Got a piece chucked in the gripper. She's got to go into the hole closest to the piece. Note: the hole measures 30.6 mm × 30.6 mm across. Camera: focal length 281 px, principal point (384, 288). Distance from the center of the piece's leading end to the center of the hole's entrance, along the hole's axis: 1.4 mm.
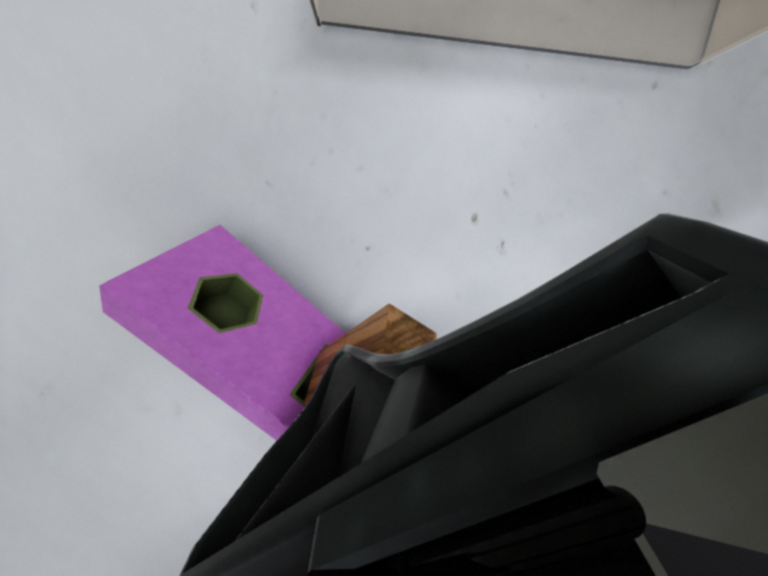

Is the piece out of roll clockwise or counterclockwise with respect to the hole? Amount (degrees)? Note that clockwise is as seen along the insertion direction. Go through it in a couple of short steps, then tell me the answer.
Across its leading end, its midline runs from (329, 414) to (341, 361)
Matched to the hole, that would run from (321, 410) to (347, 365)
So it's rolled about 17° counterclockwise
Answer: Counterclockwise, 17°

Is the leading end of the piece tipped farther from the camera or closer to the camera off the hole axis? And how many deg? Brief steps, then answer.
Leading end at (335, 386)
50 mm back along its center line: (399, 354)
If it were straight, that would be at (393, 355)
The difference has a component of 5.7 px farther from the camera
At about 1.72 px/mm, that's 5.7 / 1.72 = 3.3 mm
Its back end leans asin(3.3 / 50) = 4° that way, so its leading end points closer to the camera
Answer: Closer, 4°

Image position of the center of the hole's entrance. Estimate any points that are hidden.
(334, 387)

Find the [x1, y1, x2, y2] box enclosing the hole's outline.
[294, 347, 366, 431]

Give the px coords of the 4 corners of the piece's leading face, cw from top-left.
(319, 351), (361, 371), (352, 423), (302, 405)

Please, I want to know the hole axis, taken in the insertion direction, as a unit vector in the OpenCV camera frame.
[-0.59, 0.48, 0.65]

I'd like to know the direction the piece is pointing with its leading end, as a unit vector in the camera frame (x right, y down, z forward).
[-0.64, 0.48, 0.60]

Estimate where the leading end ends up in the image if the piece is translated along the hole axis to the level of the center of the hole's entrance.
(334, 387)
